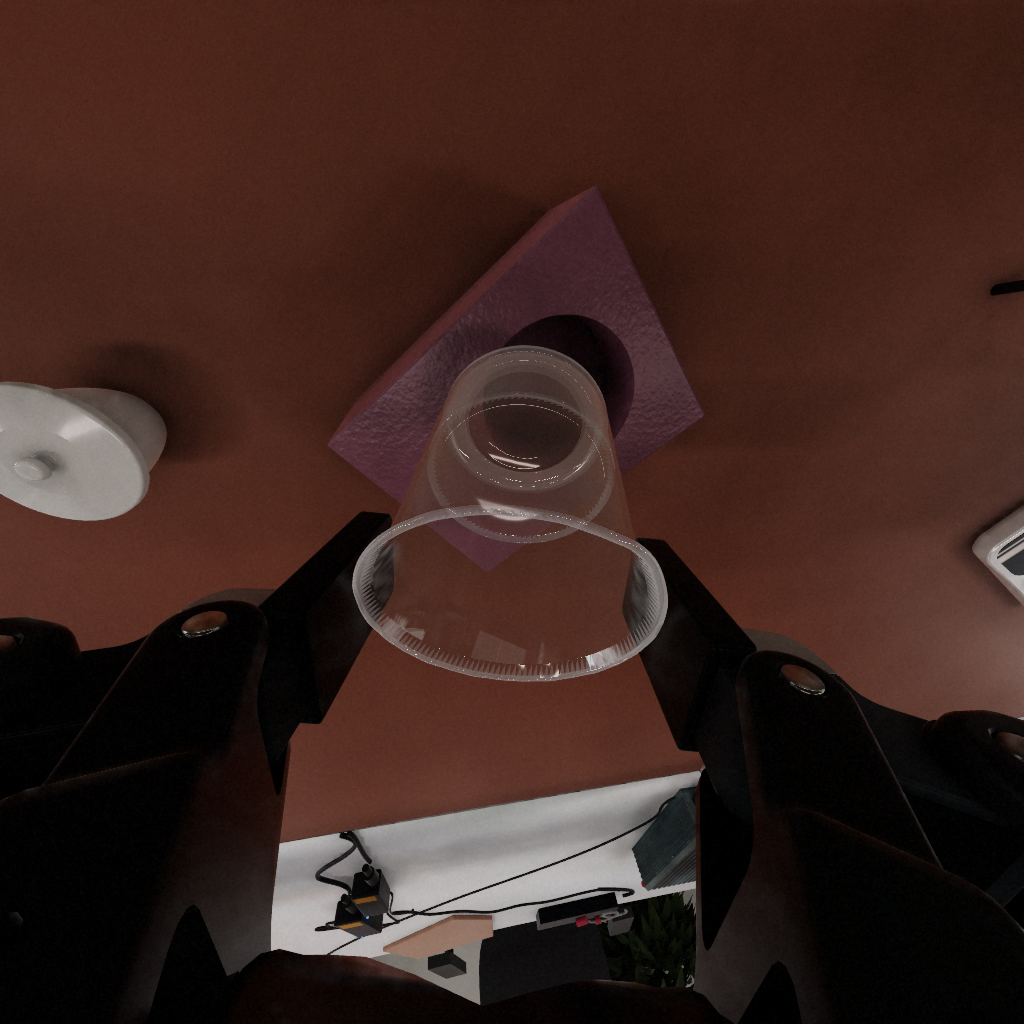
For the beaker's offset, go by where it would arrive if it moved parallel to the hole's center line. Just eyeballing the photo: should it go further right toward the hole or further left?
It should go further right.
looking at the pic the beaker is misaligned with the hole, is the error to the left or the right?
to the left
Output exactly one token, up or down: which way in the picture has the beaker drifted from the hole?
down
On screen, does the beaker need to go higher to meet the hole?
Yes
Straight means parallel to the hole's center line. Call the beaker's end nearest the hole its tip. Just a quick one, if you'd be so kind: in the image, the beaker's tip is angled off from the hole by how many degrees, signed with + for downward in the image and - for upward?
-10°
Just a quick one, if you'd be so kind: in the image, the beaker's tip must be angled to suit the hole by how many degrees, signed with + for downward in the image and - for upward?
+10°
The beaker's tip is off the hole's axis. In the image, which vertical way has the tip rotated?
Up
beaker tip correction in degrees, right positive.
-13
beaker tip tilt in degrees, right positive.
13
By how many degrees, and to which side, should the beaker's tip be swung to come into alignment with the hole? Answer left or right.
13 degrees, left
